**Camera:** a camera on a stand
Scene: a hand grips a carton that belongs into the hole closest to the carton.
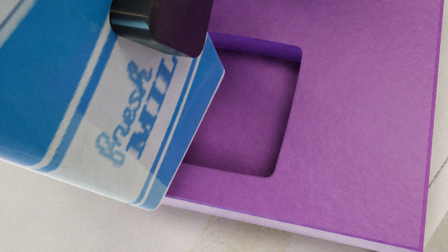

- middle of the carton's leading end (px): (129,113)
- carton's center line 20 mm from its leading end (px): (90,80)
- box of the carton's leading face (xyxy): [22, 31, 228, 213]
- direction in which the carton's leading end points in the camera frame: [0.03, 0.42, 0.91]
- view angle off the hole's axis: 27°
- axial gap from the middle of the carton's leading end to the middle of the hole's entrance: 16.6 mm
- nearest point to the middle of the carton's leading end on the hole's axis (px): (208,71)
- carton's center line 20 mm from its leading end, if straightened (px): (89,79)
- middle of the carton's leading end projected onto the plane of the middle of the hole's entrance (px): (154,134)

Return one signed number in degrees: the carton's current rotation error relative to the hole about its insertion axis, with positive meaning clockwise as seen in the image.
8

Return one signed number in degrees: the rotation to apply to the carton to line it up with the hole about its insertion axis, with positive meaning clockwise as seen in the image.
-8

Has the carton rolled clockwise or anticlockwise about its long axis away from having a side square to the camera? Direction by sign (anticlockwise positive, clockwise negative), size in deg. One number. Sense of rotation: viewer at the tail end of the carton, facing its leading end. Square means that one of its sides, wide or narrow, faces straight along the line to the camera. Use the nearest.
17

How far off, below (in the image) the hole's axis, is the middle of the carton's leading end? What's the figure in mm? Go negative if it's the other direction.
11.3

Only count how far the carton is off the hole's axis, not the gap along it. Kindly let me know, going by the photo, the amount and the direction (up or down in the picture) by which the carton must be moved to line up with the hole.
Up, 11.3 mm

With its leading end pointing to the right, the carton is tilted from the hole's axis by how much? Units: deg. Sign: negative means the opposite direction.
-1

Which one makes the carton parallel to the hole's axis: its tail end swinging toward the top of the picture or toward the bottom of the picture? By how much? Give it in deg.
up, 1°
